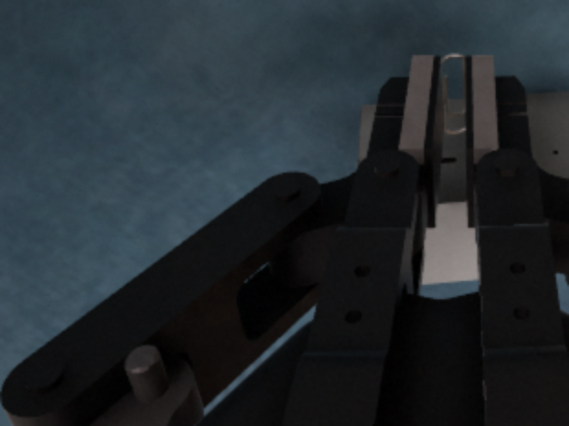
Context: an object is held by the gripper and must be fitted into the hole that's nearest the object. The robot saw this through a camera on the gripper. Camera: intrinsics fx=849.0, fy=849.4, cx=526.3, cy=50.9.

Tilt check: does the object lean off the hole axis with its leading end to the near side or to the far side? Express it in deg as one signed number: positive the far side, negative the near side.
11

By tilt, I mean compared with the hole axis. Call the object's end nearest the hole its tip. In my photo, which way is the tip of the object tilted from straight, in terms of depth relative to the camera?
Away from the camera

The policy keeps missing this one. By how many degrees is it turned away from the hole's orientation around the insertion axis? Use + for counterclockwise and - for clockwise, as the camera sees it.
11°

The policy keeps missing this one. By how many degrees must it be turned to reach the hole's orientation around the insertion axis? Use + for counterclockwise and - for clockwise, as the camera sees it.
-11°

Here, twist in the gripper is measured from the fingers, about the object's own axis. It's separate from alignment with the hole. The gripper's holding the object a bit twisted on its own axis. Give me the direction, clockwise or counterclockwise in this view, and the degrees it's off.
Counterclockwise, 16°

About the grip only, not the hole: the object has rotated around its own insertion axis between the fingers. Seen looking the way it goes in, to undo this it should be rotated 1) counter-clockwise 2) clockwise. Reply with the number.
2
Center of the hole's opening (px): [439, 160]
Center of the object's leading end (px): [457, 132]
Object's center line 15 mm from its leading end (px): [455, 93]
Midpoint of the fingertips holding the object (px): [453, 104]
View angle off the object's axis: 40°
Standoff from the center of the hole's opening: 9.7 mm
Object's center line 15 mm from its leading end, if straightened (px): [455, 85]
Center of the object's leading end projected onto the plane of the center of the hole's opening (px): [459, 161]
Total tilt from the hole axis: 11°
